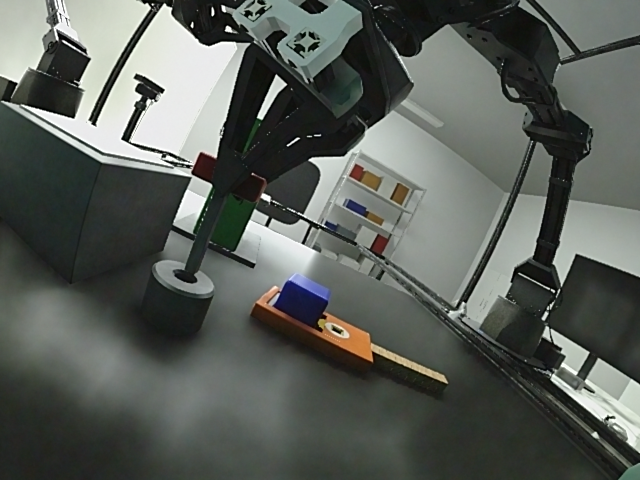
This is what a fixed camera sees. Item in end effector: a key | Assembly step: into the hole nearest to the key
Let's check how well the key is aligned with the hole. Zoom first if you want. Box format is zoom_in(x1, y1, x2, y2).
zoom_in(140, 220, 240, 320)
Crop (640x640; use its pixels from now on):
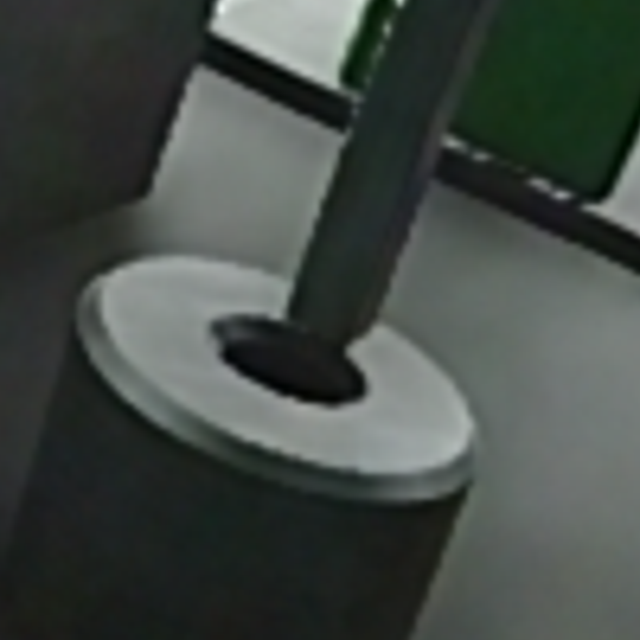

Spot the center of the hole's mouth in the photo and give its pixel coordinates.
(287, 359)

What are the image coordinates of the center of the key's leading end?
(326, 327)

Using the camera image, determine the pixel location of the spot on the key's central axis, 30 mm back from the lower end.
(425, 63)

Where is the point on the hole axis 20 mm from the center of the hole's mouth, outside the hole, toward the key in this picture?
(355, 182)

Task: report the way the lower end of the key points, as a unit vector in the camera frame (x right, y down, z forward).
[-0.43, 0.89, 0.12]

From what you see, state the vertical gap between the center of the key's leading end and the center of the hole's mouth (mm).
1.7 mm

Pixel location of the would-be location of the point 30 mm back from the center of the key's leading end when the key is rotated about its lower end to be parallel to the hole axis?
(431, 65)

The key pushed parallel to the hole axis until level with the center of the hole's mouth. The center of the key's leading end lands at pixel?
(321, 341)

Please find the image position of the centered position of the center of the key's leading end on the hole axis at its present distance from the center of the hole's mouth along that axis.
(293, 344)

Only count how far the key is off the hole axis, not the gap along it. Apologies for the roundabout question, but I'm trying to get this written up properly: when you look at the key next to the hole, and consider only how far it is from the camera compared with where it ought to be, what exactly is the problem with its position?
It's too far from the camera

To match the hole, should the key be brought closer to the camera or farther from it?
Closer

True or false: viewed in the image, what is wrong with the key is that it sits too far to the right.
True

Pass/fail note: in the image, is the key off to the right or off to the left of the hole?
Off to the right
